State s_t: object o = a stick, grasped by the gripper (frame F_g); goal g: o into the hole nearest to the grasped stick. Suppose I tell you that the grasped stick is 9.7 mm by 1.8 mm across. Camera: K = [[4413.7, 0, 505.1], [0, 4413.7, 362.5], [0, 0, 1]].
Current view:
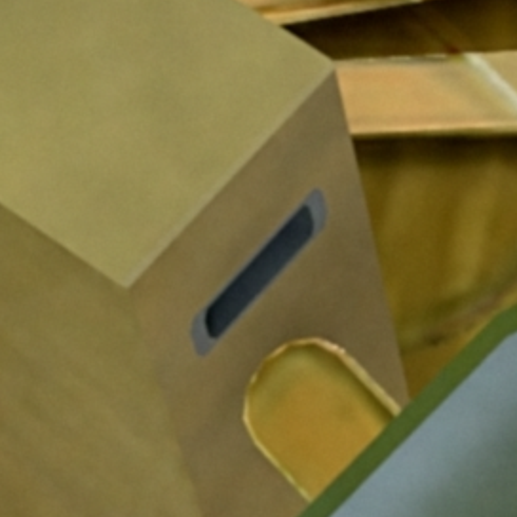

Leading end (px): [266, 360]
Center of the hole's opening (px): [259, 272]
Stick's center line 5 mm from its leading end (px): [308, 406]
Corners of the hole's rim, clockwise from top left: [308, 199], [315, 231], [211, 344], [202, 313]
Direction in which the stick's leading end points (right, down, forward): [-0.65, -0.68, 0.34]
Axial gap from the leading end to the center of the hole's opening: 8.4 mm
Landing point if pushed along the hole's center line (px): [182, 303]

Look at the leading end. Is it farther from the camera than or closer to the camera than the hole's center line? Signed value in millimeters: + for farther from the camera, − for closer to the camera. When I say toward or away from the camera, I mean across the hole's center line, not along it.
-8.2

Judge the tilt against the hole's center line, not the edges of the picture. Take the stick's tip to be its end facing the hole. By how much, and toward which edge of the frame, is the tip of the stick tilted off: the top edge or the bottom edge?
12° toward the top edge

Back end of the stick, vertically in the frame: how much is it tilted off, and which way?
12°, down

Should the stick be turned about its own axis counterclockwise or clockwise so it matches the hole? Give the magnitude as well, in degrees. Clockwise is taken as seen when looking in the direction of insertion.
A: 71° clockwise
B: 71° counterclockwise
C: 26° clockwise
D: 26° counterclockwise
C

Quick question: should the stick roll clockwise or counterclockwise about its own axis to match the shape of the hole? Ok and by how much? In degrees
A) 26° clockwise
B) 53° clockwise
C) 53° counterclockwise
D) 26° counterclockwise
A
